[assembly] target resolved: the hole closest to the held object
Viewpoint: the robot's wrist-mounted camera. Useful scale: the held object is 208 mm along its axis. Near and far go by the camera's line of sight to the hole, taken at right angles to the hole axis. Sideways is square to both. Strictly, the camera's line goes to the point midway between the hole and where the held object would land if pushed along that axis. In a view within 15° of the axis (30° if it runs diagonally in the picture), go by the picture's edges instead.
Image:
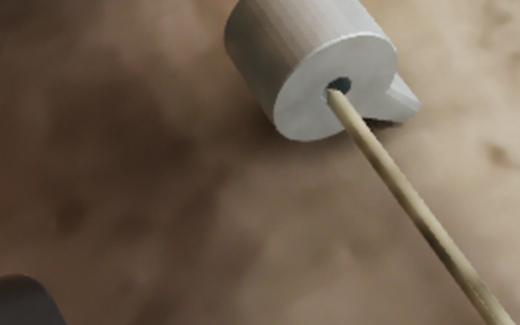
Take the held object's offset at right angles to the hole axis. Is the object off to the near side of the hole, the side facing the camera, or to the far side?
near

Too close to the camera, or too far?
Too close.

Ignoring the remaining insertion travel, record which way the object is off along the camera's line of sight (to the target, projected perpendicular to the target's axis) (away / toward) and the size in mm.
Toward, 6 mm

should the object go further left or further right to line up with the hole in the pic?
further right

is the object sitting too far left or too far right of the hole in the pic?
too far left
